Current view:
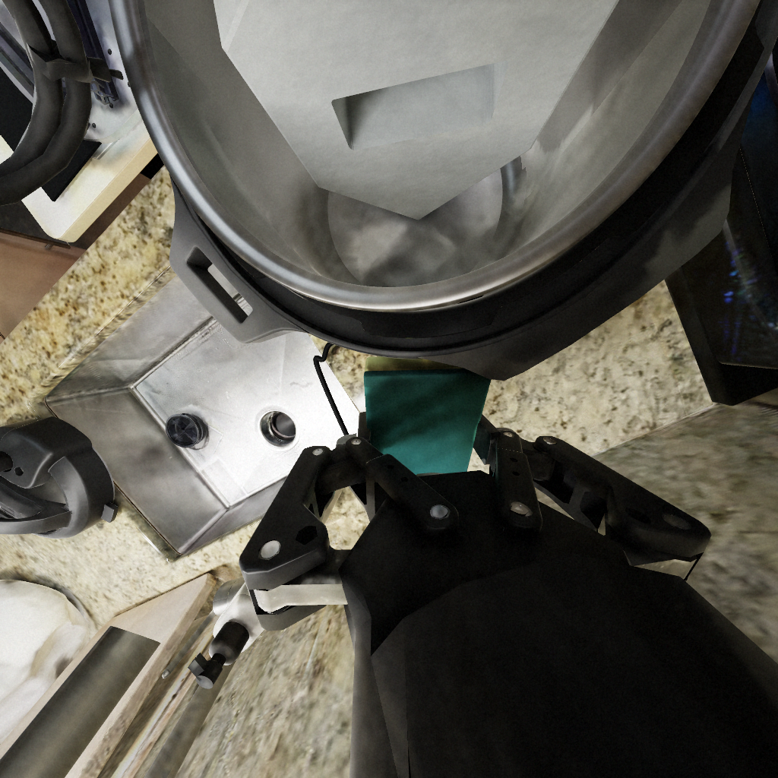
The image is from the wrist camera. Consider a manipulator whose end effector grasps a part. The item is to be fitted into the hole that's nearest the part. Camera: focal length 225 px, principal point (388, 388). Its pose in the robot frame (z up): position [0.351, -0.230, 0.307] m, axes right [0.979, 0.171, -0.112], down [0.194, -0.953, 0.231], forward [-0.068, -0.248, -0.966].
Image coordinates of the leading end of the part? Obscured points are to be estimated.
(425, 362)
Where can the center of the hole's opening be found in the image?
(416, 112)
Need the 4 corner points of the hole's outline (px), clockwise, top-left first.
(330, 100), (511, 57), (489, 123), (349, 151)
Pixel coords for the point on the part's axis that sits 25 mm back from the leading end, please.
(421, 399)
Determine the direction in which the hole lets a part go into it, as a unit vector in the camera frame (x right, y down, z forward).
[-0.07, -0.97, -0.22]
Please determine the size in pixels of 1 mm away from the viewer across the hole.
2.1
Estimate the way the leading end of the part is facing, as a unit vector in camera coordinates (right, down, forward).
[-0.01, -0.85, -0.53]
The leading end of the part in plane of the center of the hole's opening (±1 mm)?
no
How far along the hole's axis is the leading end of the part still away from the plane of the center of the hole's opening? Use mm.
112.6 mm
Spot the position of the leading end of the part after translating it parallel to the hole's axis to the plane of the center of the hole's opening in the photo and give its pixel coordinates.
(416, 113)
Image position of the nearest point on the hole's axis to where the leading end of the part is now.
(424, 362)
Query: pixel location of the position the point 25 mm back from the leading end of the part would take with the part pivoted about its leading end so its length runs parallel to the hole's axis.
(426, 405)
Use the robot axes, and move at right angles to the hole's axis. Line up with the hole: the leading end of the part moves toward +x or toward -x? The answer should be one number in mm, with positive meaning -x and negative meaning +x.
0.1
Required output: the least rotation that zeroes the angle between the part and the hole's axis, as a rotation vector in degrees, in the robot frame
[-18, -5, 6]
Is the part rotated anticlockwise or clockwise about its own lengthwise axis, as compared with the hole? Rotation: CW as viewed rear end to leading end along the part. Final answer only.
clockwise
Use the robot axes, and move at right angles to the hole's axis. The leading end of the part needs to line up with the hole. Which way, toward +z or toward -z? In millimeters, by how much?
0.4 mm +z
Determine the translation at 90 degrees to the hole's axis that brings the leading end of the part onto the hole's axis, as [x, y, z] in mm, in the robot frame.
[-0.1, 0.0, 0.4]
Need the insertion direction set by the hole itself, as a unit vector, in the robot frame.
[-0.24, 0.97, 0.00]
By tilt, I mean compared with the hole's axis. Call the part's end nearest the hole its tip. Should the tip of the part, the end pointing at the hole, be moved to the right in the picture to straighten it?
No
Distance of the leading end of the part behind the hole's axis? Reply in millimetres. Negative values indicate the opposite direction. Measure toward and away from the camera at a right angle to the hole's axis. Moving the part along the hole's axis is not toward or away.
0.4
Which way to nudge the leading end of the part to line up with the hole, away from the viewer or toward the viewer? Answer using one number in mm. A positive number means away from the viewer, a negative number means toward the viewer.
-0.4
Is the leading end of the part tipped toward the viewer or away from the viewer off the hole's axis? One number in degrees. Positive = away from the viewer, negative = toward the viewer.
-18.6
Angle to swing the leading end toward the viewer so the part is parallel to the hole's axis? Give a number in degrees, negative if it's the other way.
-18.6
